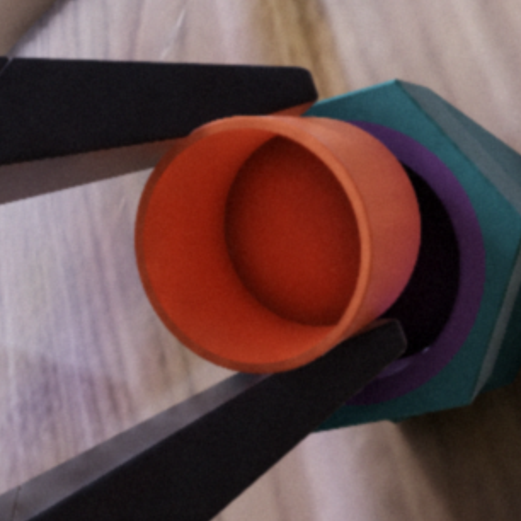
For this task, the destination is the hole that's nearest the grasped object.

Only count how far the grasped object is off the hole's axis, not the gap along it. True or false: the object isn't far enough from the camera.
False
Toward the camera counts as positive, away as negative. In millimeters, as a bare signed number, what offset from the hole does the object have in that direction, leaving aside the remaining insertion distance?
-1.1
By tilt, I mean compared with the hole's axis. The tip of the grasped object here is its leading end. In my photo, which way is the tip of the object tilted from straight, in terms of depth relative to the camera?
Toward the camera
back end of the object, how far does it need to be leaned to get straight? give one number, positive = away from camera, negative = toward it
-2°
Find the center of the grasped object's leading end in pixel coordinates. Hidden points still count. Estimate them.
(319, 227)
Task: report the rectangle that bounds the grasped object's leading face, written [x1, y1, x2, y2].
[220, 117, 423, 332]
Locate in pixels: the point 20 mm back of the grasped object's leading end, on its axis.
(264, 244)
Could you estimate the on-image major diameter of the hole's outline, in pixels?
238 px
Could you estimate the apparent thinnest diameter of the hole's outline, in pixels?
226 px
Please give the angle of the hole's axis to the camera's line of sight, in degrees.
17°
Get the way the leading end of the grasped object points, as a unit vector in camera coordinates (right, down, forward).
[0.31, -0.24, 0.92]
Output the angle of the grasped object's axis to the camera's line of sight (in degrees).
19°
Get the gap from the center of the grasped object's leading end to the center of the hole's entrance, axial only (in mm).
1.6 mm
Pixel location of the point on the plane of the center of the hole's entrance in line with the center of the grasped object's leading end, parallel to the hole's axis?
(322, 226)
